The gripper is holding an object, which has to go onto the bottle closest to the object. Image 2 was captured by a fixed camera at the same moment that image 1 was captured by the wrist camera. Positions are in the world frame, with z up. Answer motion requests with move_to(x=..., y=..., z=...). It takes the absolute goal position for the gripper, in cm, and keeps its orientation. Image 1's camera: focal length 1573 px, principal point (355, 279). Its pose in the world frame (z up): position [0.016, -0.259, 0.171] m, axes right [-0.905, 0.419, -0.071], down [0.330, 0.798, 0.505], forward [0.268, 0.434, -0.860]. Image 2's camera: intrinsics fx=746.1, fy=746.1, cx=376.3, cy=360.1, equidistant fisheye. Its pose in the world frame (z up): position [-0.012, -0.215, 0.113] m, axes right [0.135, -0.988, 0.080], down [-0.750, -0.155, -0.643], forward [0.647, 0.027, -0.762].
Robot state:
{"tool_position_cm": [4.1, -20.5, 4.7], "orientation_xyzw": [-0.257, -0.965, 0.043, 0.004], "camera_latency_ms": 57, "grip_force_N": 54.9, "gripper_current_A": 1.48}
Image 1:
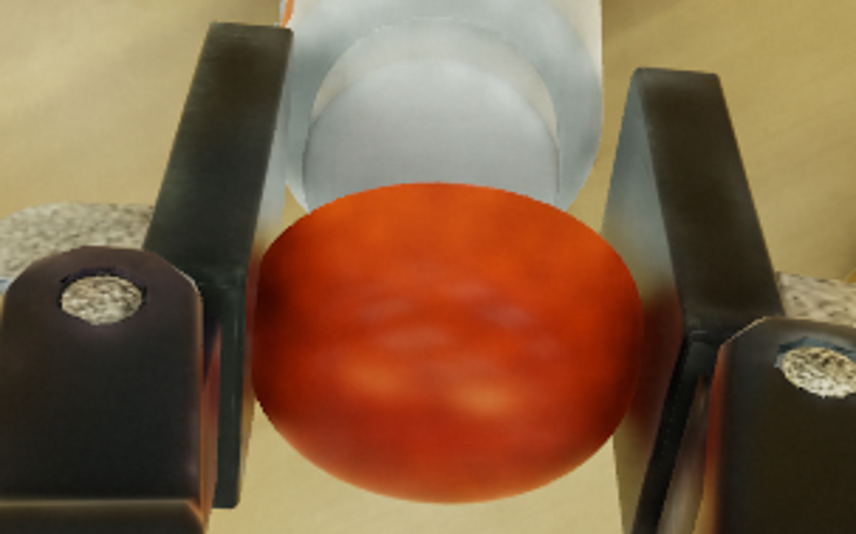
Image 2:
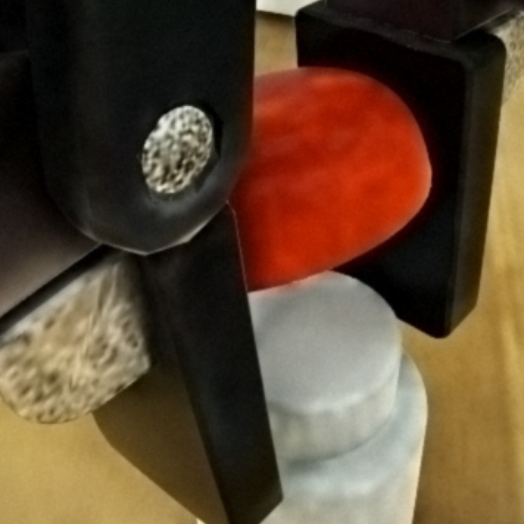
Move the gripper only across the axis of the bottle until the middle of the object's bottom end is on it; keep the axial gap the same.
move_to(x=4.2, y=-20.8, z=4.7)

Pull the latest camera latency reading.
57 ms
